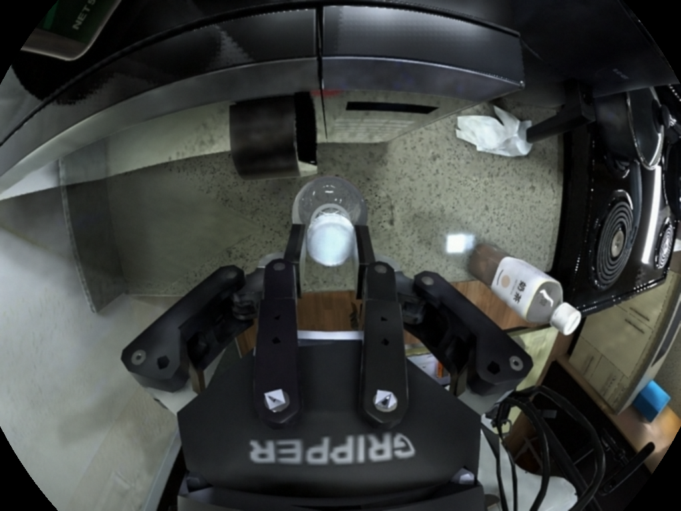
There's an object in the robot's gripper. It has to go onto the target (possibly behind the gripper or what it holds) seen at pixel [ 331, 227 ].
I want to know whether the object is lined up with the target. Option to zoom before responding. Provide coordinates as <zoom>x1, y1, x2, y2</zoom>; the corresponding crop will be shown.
<zoom>280, 180, 380, 280</zoom>
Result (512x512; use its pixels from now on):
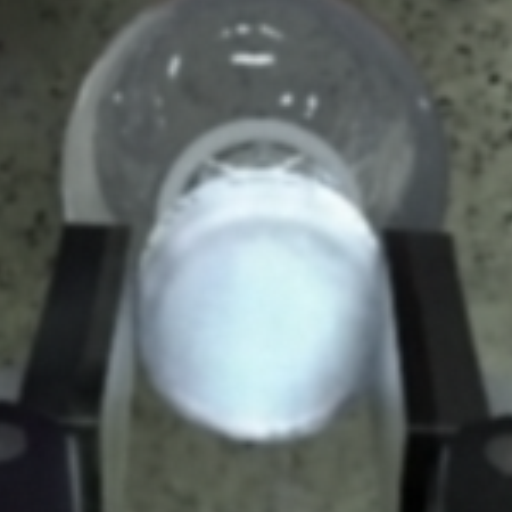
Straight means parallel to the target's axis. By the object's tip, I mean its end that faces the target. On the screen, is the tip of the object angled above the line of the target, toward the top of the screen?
Yes
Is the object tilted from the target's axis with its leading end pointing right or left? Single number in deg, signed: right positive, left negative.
0.6
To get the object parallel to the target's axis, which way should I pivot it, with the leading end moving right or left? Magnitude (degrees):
left, 0.6°
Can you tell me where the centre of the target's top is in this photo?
(262, 239)
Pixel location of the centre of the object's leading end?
(261, 289)
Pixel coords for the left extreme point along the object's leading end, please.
(135, 290)
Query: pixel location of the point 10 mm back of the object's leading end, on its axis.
(261, 326)
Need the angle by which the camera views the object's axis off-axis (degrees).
22.5°
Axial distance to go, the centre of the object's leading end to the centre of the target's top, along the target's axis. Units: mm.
Unclear from nearly end-on: probably 10 to 29 mm. A side view would settle it.
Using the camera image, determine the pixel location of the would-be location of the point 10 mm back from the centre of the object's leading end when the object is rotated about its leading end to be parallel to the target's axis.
(262, 313)
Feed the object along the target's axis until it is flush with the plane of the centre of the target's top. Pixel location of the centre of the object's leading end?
(261, 241)
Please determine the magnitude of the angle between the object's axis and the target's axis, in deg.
8.2°
